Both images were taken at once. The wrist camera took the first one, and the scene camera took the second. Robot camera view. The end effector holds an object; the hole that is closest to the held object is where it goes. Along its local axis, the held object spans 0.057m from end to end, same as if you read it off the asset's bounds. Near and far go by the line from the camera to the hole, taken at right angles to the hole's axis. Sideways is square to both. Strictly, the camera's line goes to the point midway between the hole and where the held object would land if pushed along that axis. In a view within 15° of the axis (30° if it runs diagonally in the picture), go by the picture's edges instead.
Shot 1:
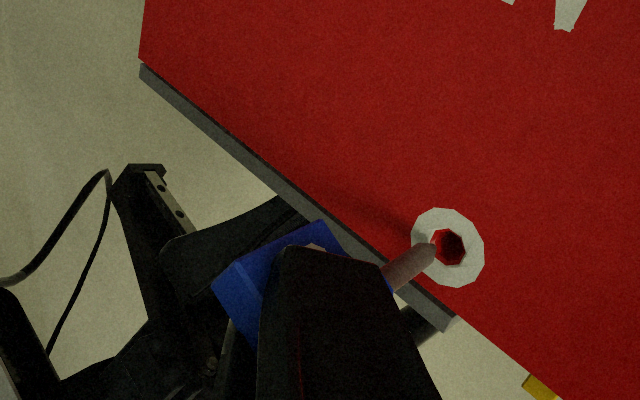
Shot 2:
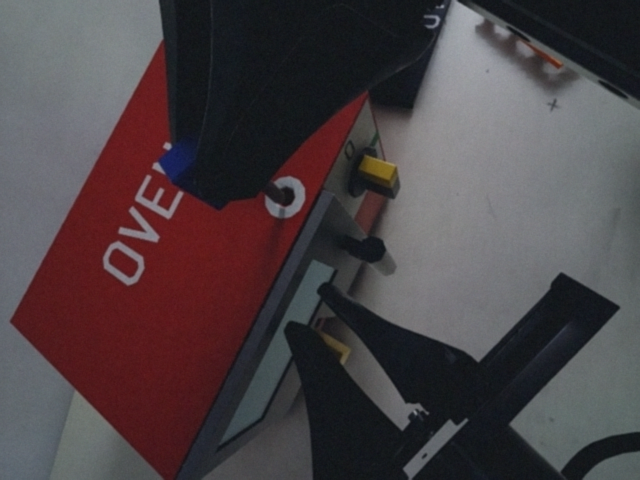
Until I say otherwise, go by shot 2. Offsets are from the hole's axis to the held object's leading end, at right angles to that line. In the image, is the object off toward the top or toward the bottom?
Bottom

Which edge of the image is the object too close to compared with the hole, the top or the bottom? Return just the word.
bottom

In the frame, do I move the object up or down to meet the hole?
up

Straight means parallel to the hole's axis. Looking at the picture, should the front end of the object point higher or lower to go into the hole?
higher

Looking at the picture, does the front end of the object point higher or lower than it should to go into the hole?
lower
